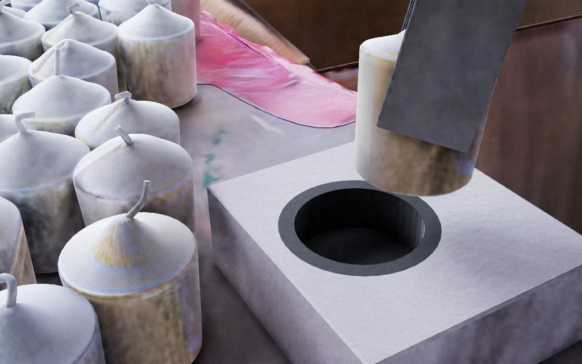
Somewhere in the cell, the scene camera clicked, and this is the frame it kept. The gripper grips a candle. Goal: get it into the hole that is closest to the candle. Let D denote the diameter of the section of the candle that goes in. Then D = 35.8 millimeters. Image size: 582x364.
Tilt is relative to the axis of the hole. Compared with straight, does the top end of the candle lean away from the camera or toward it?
away

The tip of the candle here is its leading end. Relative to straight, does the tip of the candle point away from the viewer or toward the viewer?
toward

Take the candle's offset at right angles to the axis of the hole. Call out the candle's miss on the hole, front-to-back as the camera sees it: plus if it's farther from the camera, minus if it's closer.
+3.3 mm

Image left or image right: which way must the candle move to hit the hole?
Image left

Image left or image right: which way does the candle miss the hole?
Image right

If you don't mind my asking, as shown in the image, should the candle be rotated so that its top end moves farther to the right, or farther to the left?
Its top end should move 2.0° farther to the left.
